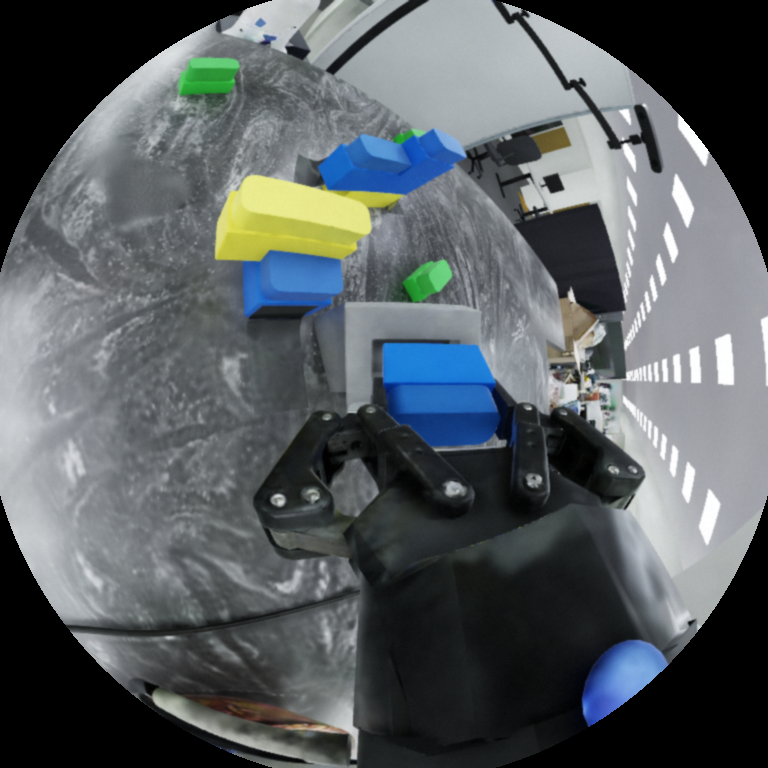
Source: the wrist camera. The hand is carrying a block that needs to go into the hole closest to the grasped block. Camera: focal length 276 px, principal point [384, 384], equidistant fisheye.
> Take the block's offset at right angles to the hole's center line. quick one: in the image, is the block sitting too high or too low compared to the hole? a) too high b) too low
a
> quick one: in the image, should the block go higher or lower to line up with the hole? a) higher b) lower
b
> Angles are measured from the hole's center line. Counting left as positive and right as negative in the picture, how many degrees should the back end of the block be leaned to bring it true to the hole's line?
-5.1°
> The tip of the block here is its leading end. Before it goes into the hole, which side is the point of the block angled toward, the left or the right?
It's angled toward the right.
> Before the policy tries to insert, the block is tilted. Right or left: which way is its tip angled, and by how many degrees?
Right, 5.1 degrees
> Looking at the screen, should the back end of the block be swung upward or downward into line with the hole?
upward
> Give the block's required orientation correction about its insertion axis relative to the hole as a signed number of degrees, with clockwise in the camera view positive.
1.7°
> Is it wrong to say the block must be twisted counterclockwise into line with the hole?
Yes
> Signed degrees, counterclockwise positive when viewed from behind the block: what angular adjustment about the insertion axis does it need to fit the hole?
-1.7
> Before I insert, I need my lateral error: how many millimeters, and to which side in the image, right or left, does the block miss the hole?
6 mm, right
